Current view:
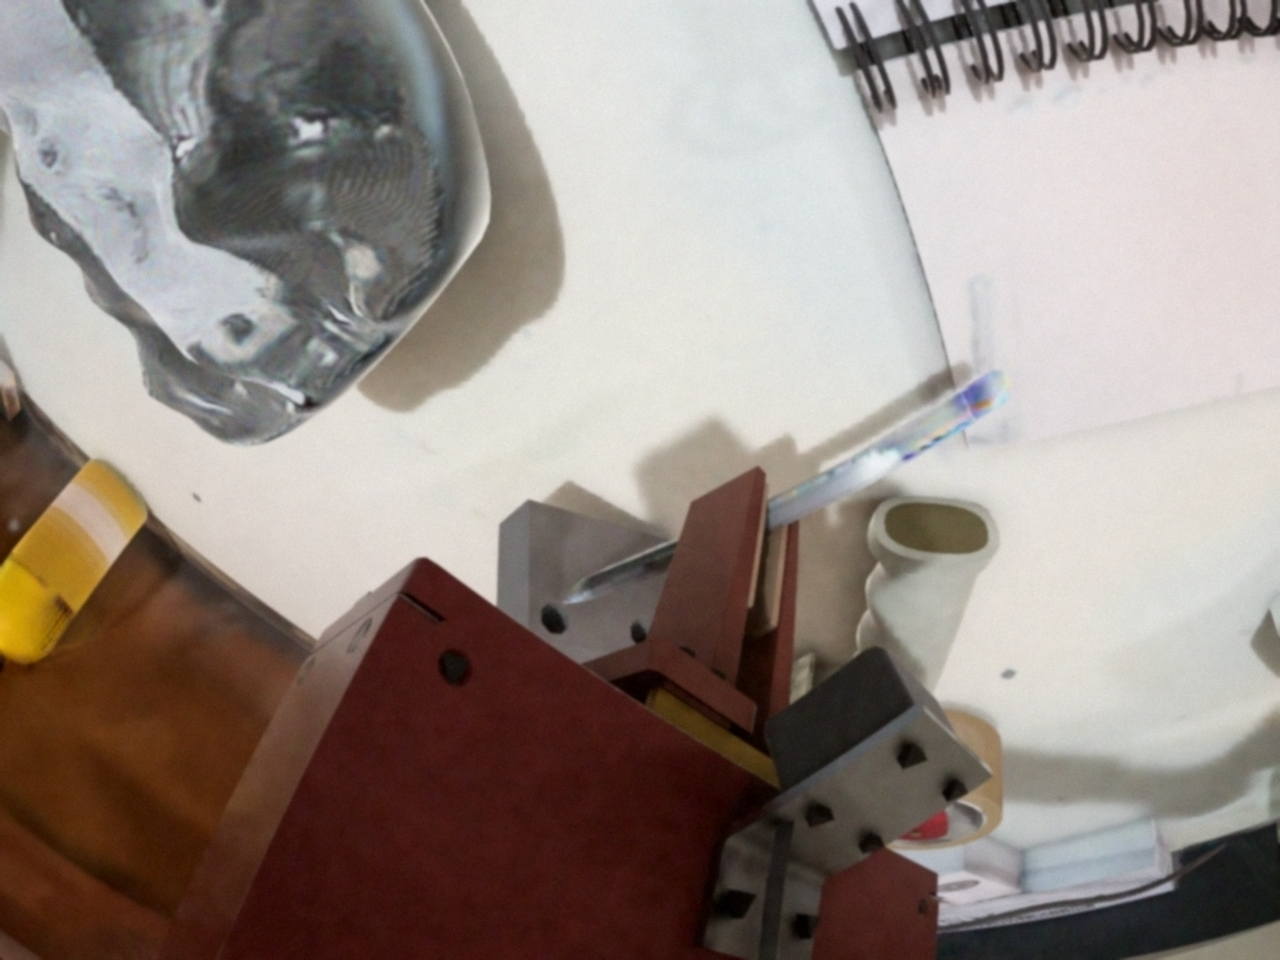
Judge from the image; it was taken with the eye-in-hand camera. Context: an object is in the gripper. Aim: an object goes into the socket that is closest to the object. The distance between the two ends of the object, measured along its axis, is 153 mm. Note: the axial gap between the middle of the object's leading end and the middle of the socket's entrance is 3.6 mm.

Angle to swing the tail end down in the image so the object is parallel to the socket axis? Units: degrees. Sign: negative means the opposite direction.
-4
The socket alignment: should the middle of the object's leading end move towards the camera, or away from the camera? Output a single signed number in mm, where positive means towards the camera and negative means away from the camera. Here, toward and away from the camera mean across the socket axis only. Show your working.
Leading end at (561, 601), socket at (555, 618)
Gap along the axis ≈ 3.6 mm
Pushed straight in, it lands at (556, 604)
Its miss has a component of 7.9 px away from the camera
Scale that way ≈ 2.36 px/mm
Offset = 7.9 / 2.36 = 3.3 mm
Answer: 3.3
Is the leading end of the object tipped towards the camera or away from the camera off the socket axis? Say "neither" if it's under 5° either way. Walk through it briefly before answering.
Leading end at (561, 601)
50 mm back along its center line: (667, 552)
If it were straight, that would be at (656, 546)
The difference has a component of 7.1 px away from the camera
At about 2.39 px/mm, that's 7.1 / 2.39 = 3.0 mm
Its tail end leans asin(3.0 / 50) = 3° that way, so its leading end points towards the camera
Answer: neither
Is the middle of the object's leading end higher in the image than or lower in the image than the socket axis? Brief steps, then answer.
Leading end at (561, 601), socket at (555, 618)
Gap along the axis ≈ 3.6 mm
Pushed straight in, it lands at (556, 604)
Its miss has a component of 11.8 px up in the image
Scale that way ≈ 2.96 px/mm
Offset = 11.8 / 2.96 = 4.0 mm
Answer: Higher
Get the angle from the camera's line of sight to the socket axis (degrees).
36
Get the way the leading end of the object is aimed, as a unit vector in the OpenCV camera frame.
[-0.68, 0.40, 0.61]
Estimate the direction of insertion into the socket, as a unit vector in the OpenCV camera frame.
[-0.62, 0.44, 0.65]
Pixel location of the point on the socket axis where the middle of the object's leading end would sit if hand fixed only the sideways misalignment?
(560, 615)
